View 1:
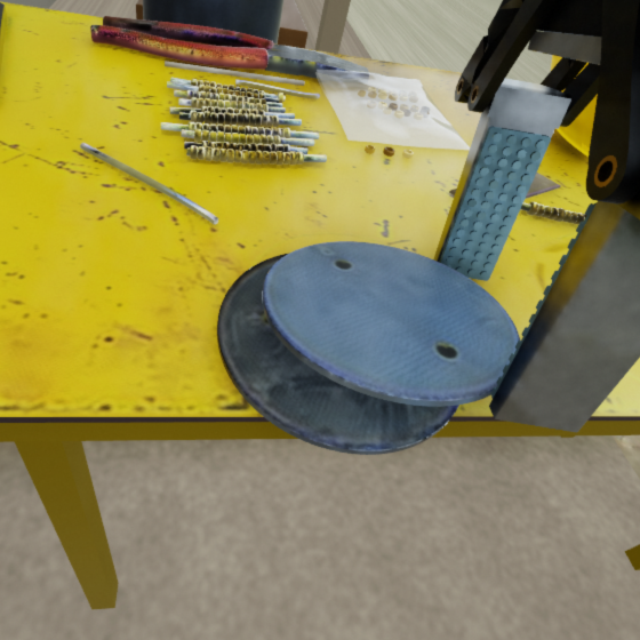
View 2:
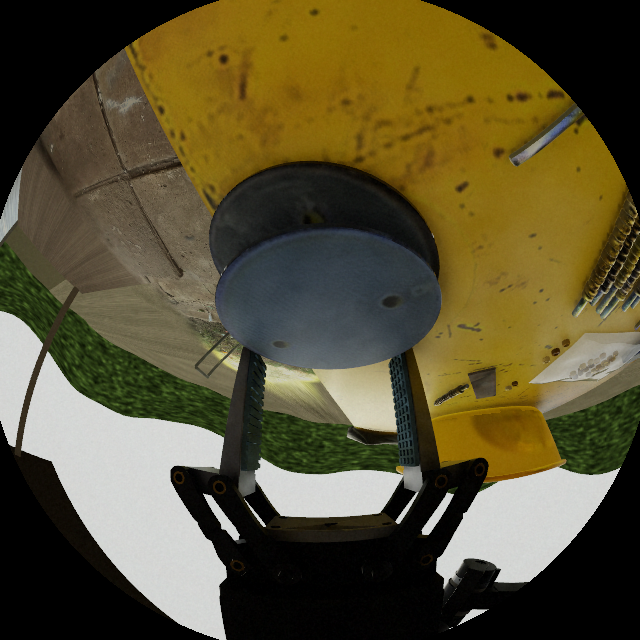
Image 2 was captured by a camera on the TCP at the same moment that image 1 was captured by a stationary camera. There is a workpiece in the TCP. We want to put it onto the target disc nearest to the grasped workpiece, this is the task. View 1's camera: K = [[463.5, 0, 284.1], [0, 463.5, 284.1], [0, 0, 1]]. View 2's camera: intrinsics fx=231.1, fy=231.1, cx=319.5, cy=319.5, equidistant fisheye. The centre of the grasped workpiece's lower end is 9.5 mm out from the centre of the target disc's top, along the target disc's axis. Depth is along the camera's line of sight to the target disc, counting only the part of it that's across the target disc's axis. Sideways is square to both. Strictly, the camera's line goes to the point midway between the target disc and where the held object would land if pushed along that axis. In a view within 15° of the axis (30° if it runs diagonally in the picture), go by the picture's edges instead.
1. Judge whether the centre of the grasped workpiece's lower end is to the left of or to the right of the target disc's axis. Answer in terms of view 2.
Right
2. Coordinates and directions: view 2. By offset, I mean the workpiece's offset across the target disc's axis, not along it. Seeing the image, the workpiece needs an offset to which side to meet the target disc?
The left
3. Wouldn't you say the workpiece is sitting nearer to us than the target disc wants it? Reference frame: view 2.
No
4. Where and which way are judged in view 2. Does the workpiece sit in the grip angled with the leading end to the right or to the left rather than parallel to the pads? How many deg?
Can't tell exactly from this view: probably between 26 degrees left and 14 degrees right. A closer look or another angle would help.
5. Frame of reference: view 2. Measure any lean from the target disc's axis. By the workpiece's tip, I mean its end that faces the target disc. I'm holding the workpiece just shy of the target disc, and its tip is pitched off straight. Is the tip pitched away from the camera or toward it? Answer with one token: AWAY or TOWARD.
AWAY
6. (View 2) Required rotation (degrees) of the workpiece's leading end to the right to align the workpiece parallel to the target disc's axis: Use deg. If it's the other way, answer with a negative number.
9
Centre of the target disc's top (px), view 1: x=343, y=331
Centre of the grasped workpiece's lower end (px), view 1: x=387, y=308
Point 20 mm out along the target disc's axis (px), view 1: x=359, y=291
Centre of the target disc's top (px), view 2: x=316, y=279
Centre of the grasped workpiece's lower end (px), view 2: x=328, y=321
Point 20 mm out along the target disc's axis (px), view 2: x=304, y=325
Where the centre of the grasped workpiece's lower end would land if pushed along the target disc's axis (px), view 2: x=332, y=302
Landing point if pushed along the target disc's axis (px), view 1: x=379, y=326
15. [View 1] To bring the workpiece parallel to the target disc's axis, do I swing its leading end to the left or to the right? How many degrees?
Left, 6 degrees
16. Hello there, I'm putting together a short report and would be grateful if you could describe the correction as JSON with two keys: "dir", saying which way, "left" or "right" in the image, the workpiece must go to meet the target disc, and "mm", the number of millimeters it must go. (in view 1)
{"dir": "left", "mm": 11}
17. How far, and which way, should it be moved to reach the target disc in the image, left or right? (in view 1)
11 mm left
